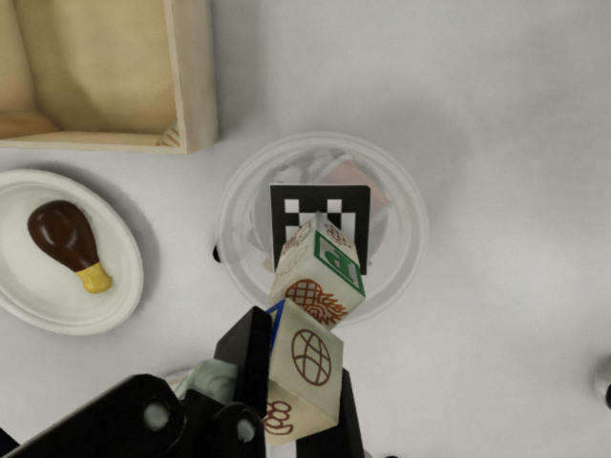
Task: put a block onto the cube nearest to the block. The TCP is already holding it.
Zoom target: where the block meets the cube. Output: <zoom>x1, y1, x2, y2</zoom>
<zoom>200, 190, 450, 440</zoom>
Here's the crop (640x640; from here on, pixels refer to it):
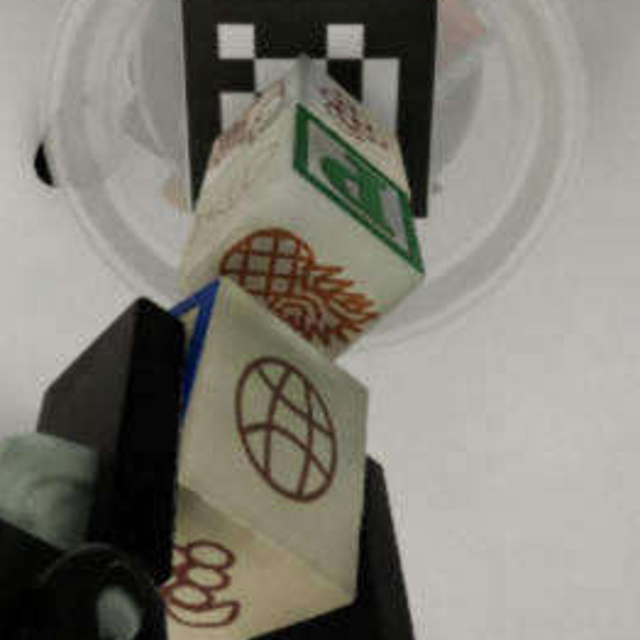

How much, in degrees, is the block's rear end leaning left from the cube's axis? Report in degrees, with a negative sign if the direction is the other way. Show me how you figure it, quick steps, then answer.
Leading end at (228, 373)
20 mm back along its center line: (199, 503)
If it were straight, that would be at (212, 479)
The difference has a component of 12.1 px left
At about 8.02 px/mm, that's 12.1 / 8.02 = 1.5 mm
Its rear end leans asin(1.5 / 20) = 4° that way, so its leading end points right
So: +4

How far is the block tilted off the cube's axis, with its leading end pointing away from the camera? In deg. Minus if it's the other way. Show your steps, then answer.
If it were straight, the block would be seen about 39° from end-on
It's seen about 53° from end-on
Its rear end leans 53 - 39 = 14° away from the camera, so its leading end points towards the camera
So: -14

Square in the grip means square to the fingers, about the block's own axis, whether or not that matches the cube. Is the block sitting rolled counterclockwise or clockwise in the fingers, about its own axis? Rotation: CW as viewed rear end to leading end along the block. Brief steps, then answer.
Across its leading end, its midline runs from (152, 316) to (298, 426)
Square in the fingers, that would run from (149, 318) to (301, 424)
So it's rolled about 3° clockwise
So: Clockwise

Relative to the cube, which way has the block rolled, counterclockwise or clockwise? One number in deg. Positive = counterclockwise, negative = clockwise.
-5

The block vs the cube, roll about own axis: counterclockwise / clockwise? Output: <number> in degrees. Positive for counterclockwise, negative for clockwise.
-5

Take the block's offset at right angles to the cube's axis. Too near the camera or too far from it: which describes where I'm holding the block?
Too far from it.

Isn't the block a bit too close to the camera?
No

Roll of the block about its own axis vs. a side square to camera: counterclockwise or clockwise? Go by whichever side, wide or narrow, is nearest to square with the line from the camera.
Clockwise
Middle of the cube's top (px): (298, 283)
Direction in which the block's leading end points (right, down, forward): [0.14, -0.56, 0.82]
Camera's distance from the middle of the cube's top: 14.1 cm
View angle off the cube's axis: 33°
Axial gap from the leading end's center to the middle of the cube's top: 17.0 mm
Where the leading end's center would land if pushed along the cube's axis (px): (238, 305)
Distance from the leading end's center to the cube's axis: 10.8 mm
